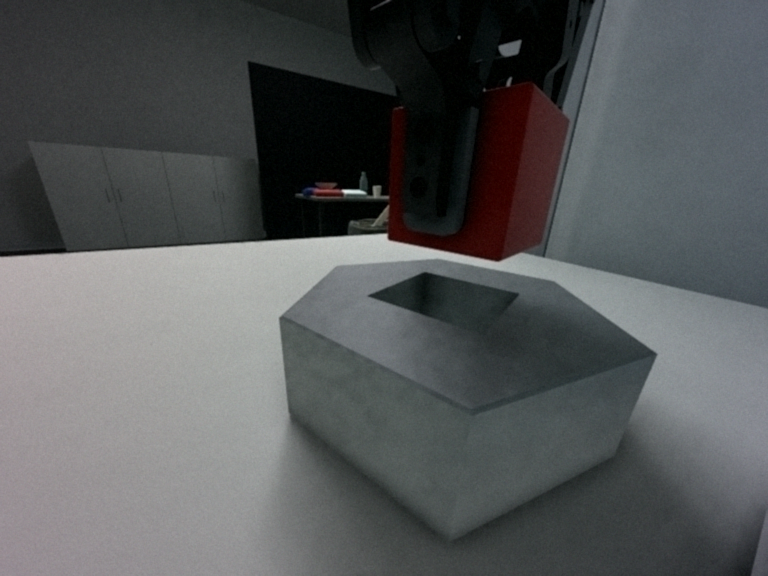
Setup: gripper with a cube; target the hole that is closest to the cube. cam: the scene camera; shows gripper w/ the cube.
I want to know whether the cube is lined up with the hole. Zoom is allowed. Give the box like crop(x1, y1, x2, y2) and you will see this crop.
crop(310, 90, 680, 460)
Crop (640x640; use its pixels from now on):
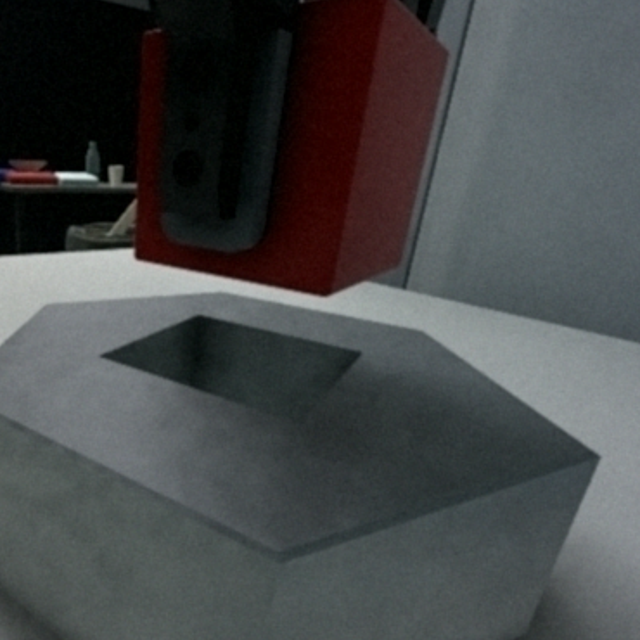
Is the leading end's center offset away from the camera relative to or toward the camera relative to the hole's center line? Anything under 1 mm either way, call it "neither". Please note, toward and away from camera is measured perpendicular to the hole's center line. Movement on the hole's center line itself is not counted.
Away
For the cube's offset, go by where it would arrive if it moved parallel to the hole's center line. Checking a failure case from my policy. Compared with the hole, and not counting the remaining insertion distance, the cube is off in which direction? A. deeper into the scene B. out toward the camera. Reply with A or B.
A
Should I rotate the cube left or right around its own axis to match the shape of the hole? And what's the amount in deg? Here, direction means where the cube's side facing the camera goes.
5° right
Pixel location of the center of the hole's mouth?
x=235, y=354
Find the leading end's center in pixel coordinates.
x=268, y=264
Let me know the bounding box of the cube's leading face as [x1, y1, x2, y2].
[131, 244, 401, 299]
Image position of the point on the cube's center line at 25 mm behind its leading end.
x=282, y=160
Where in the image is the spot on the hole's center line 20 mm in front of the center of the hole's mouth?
x=244, y=281
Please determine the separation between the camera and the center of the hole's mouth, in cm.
13.3 cm
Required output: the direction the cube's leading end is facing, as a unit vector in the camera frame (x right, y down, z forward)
[-0.04, 0.94, 0.34]
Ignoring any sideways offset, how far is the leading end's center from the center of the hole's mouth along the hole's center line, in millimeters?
24 mm
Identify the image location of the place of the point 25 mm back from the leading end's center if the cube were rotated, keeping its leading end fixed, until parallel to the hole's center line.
x=282, y=160
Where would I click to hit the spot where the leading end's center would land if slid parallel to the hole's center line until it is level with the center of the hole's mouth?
x=256, y=352
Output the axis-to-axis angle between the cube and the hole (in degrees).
0
